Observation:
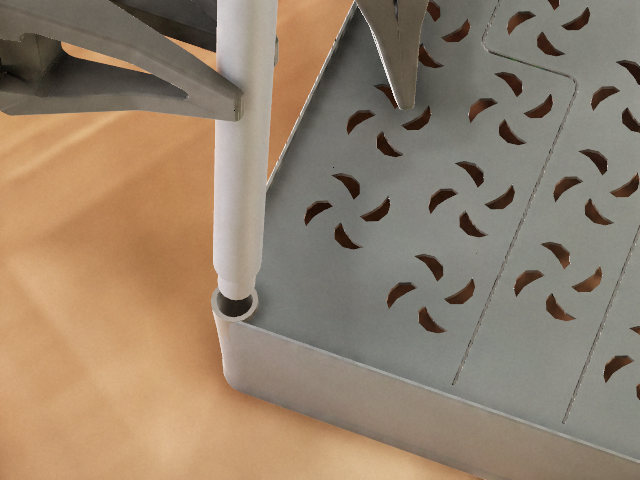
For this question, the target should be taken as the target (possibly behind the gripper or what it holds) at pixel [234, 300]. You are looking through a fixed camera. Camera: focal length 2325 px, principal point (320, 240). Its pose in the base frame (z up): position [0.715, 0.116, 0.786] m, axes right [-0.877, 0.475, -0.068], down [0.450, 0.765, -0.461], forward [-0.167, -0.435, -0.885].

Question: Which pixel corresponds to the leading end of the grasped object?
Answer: (236, 283)
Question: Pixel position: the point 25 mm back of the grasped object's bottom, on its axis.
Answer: (237, 252)
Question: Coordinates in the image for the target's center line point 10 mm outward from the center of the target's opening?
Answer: (231, 287)
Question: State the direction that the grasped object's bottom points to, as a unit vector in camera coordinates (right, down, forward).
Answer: [-0.05, 0.42, 0.91]
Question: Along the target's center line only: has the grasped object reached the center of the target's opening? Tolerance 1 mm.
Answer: no
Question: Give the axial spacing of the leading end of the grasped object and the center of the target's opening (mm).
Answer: 29.3 mm
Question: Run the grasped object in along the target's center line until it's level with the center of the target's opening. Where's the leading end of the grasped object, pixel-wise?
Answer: (244, 320)
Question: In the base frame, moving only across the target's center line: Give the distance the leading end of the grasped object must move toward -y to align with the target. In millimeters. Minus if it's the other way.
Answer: 8.7
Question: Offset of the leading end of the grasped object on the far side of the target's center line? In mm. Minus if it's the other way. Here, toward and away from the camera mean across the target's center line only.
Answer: -8.5
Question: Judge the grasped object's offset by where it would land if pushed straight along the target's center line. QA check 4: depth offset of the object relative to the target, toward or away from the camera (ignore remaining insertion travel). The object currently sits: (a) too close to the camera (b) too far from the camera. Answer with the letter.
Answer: a
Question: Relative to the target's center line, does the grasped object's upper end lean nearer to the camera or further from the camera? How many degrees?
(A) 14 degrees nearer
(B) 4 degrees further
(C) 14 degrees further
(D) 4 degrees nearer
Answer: D
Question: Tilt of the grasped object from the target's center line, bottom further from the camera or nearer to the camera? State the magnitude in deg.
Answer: further, 4 degrees
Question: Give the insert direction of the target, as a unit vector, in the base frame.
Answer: [0.00, 0.00, -1.00]
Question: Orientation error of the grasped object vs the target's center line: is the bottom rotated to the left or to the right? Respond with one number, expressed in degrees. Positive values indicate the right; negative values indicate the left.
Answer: -6
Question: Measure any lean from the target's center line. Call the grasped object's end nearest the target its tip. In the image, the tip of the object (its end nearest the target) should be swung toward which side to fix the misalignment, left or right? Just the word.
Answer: right
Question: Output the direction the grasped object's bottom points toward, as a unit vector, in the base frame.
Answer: [0.08, -0.10, -0.99]
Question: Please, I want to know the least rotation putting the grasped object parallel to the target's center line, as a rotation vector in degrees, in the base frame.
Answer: [6, 5, 0]
